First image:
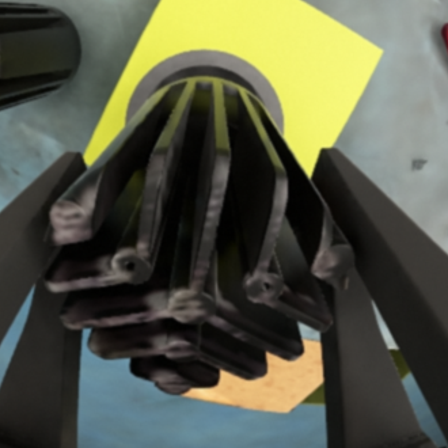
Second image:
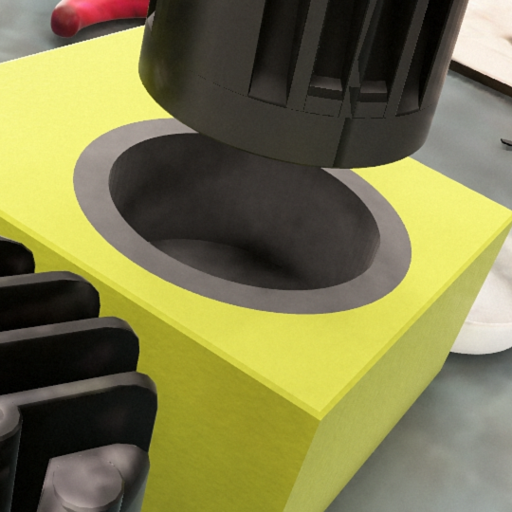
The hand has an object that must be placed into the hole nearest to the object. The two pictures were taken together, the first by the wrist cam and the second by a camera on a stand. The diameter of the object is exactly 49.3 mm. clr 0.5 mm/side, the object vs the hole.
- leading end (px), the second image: x=286, y=93
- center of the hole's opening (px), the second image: x=248, y=203
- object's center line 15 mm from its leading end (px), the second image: x=306, y=6
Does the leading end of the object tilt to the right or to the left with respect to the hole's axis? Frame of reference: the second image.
right
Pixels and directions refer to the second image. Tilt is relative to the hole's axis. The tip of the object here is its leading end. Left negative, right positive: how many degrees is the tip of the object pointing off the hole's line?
3°
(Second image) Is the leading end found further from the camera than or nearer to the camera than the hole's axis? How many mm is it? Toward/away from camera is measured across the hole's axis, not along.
0.0 mm
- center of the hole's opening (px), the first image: x=204, y=130
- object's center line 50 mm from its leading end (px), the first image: x=198, y=223
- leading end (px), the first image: x=203, y=151
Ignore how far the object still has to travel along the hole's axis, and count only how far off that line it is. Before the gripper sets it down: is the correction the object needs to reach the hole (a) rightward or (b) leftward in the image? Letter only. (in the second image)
b
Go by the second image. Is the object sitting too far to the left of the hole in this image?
No
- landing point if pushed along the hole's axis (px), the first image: x=204, y=132
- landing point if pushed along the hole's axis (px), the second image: x=253, y=205
